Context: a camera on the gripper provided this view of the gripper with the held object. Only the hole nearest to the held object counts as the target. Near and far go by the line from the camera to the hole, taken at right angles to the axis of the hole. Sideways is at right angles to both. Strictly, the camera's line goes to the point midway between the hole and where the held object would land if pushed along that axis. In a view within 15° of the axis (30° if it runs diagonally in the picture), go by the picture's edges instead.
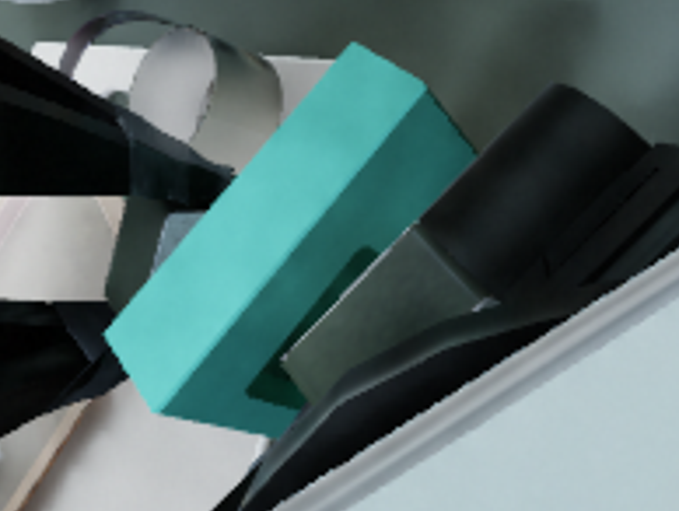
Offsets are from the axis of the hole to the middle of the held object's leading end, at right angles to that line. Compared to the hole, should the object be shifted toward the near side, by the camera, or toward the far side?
Toward the far side, 17 mm.
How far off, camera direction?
17 mm too close to the camera.
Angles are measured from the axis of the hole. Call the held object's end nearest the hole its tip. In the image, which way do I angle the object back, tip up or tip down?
Tip down
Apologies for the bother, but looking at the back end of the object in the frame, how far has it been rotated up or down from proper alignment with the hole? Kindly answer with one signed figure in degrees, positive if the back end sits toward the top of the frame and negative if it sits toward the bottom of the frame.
-5.2°
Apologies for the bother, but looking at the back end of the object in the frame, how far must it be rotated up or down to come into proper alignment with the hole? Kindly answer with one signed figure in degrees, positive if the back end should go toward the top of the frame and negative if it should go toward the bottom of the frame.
+5.2°
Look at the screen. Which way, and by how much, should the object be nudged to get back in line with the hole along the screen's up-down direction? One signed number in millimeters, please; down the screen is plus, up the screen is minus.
+11 mm
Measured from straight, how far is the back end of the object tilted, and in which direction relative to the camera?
13.6°, away from the camera
